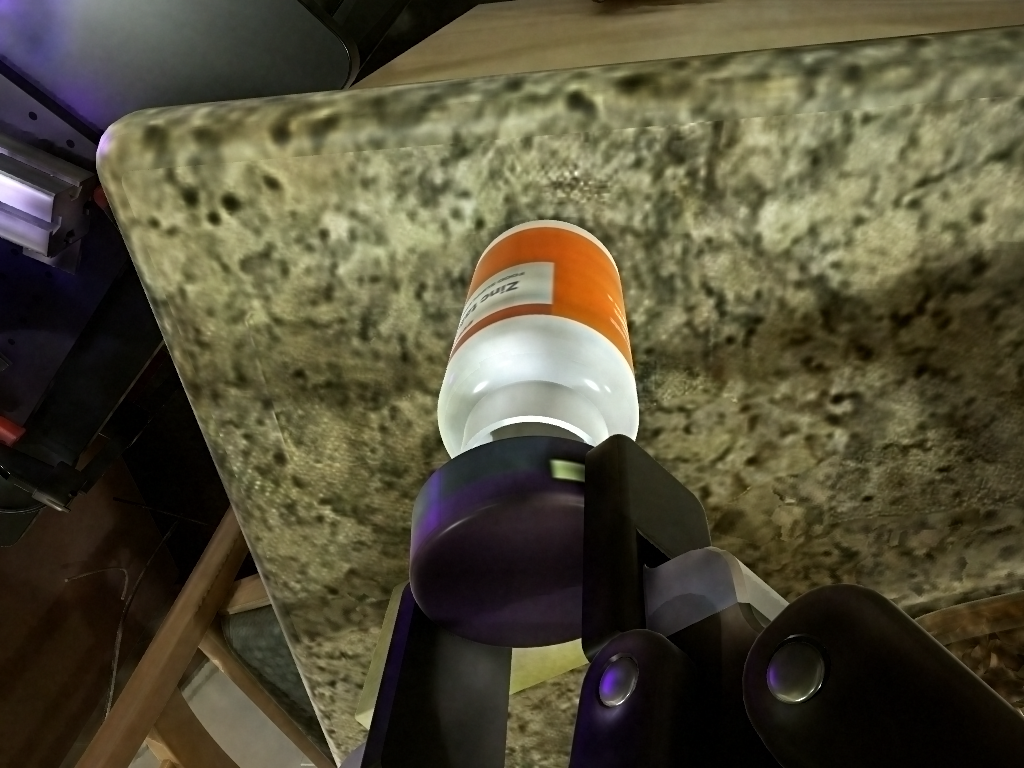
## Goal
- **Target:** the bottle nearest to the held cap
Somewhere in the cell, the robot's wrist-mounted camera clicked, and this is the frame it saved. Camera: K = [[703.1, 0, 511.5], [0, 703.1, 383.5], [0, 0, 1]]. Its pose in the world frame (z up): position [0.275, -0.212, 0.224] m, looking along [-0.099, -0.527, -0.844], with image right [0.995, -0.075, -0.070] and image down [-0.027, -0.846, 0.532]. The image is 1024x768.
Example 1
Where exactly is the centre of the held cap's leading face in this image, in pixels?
[527, 517]
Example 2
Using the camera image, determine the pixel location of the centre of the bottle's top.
[533, 478]
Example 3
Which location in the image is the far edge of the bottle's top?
[529, 535]
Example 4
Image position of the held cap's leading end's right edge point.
[639, 513]
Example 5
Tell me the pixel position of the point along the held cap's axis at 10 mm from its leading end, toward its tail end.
[532, 565]
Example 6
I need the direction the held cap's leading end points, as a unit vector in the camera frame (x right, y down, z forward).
[-0.07, -0.63, 0.78]
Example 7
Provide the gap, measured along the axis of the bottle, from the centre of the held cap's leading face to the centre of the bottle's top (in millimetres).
29.7 mm
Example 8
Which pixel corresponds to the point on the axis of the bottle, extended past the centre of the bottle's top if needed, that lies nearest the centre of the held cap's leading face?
[526, 582]
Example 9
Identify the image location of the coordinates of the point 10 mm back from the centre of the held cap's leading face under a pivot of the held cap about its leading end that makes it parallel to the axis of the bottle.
[524, 560]
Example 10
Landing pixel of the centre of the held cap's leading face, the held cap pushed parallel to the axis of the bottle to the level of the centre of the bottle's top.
[534, 418]
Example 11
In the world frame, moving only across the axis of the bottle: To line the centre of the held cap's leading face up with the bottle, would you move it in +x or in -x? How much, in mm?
-x, 1.3 mm
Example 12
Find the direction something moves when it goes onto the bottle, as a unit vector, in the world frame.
[0.00, 0.00, -1.00]
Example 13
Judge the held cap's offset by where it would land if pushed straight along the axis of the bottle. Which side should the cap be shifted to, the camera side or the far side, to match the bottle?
The far side, 16.2 mm.
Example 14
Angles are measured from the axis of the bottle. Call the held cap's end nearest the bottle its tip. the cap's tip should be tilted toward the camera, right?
no
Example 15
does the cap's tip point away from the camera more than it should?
no
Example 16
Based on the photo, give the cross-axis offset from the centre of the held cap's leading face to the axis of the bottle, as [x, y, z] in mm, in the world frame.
[-1.3, -16.2, 0.0]
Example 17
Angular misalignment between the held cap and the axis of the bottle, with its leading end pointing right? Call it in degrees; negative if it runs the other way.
-8
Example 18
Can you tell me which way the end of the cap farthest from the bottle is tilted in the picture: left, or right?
Right
